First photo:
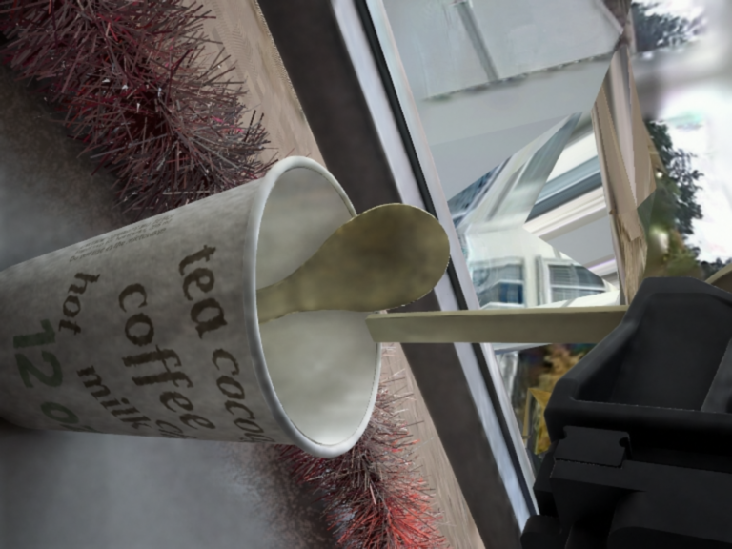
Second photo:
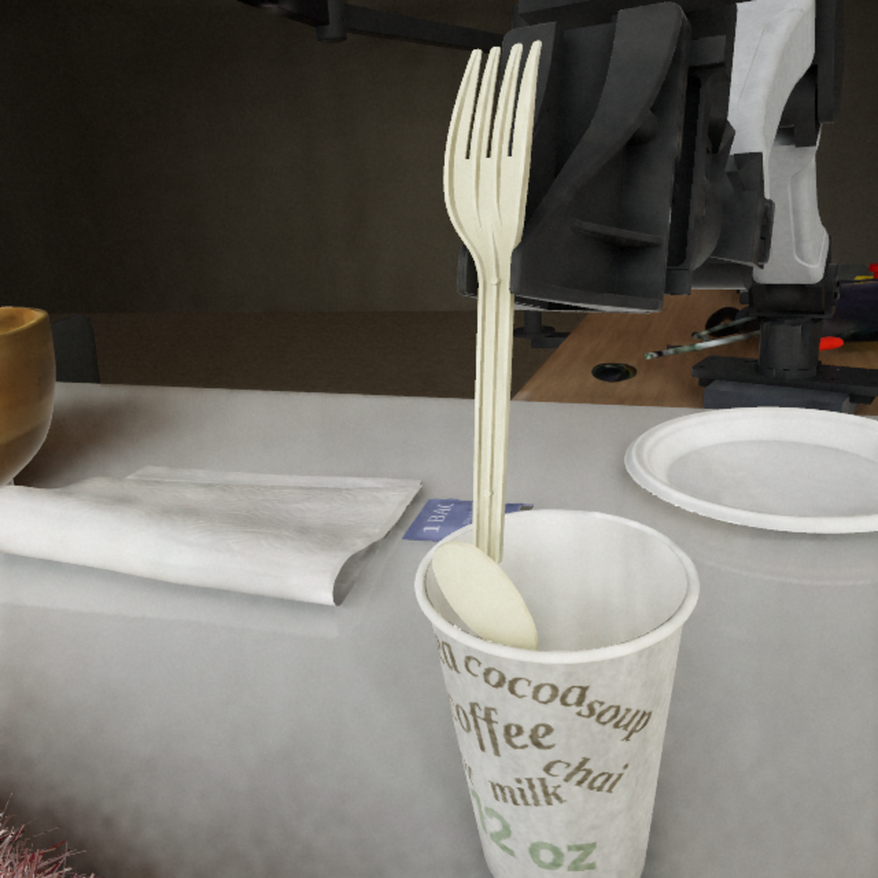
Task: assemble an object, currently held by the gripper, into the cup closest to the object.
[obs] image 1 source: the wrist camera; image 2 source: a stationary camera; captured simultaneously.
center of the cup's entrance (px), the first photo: (326, 302)
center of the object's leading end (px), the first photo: (371, 328)
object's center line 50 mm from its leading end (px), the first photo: (523, 324)
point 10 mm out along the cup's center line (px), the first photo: (357, 297)
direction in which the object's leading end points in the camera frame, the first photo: [-0.86, 0.06, 0.51]
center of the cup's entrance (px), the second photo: (555, 569)
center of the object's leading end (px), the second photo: (486, 561)
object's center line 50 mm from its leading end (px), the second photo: (492, 403)
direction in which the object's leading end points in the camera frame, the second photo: [-0.02, 0.98, 0.20]
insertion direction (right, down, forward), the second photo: [0.08, 0.94, 0.34]
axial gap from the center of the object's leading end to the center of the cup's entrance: 5.5 mm
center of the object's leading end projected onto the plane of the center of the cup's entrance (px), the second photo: (487, 576)
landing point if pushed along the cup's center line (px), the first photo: (355, 330)
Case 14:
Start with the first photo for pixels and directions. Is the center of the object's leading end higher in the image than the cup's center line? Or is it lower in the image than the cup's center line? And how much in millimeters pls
lower, 9.8 mm
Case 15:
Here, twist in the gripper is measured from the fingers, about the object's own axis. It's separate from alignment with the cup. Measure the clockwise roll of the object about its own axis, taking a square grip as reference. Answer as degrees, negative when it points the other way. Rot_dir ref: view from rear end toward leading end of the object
-1
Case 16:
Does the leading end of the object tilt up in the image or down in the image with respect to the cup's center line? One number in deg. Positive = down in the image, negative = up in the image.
-5
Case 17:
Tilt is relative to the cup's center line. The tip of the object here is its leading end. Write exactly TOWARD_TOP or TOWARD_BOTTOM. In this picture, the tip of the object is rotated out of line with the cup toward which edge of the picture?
TOWARD_TOP
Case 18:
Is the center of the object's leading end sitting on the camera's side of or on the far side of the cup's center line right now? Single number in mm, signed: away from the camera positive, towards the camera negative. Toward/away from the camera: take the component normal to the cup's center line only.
+19.2
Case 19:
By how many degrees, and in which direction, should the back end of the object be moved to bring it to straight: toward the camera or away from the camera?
10°, away from the camera
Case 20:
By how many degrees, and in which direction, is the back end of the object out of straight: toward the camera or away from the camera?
10°, toward the camera
